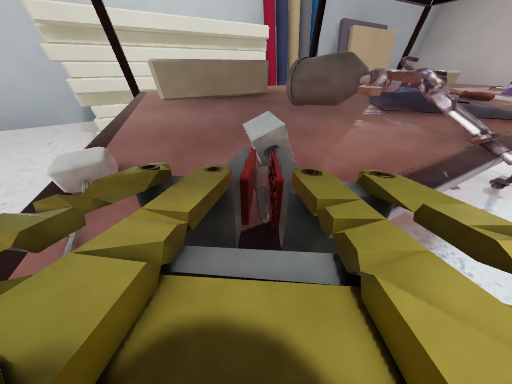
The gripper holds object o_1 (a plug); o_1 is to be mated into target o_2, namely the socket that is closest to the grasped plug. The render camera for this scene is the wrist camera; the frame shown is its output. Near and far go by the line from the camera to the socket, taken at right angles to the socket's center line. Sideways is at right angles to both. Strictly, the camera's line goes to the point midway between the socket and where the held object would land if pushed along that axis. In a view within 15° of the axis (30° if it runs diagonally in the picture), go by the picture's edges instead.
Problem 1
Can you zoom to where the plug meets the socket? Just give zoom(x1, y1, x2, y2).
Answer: zoom(220, 120, 320, 220)
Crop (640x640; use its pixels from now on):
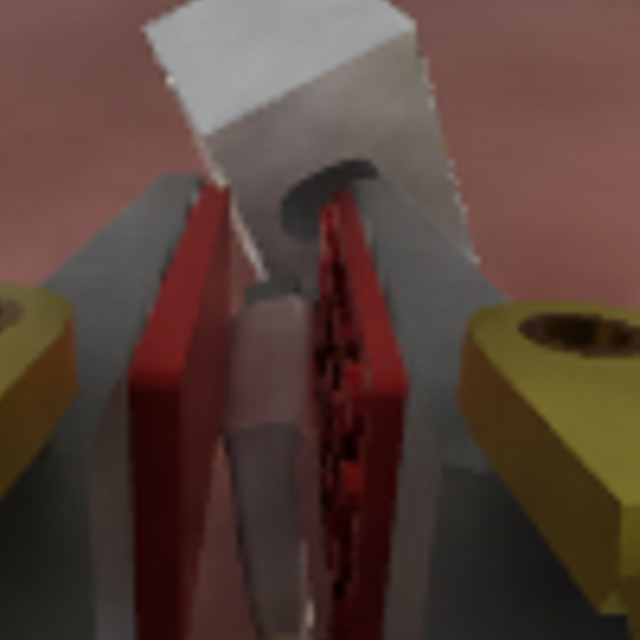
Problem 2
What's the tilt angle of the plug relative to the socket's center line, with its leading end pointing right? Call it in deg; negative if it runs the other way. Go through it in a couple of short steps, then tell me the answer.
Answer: Leading end at [272, 282]
30 mm back along its center line: [270, 463]
If it were straight, that would be at [352, 431]
The difference has a component of 86.8 px left
At about 10.03 px/mm, that's 86.8 / 10.03 = 8.7 mm
Its rear end leans asin(8.7 / 30) = 17° that way, so its leading end points right
Final answer: 17
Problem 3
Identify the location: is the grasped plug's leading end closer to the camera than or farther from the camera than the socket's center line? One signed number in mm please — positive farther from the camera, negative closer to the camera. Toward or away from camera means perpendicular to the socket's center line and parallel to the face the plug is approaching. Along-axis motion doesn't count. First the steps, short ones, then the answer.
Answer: Leading end at [272, 282], socket at [330, 201]
Gap along the axis ≈ 2.8 mm
Pushed straight in, it lands at [266, 271]
Its miss has a component of 23.1 px farther from the camera
Scale that way ≈ 7.07 px/mm
Offset = 23.1 / 7.07 = 3.3 mm
Final answer: 3.3
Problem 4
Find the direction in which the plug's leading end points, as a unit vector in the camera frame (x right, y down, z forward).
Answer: [0.04, -0.73, 0.68]
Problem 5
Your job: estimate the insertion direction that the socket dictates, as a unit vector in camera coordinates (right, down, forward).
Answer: [-0.23, -0.63, 0.75]
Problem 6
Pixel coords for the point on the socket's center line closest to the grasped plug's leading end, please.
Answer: [338, 211]
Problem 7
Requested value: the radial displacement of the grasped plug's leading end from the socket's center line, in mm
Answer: 11.4 mm
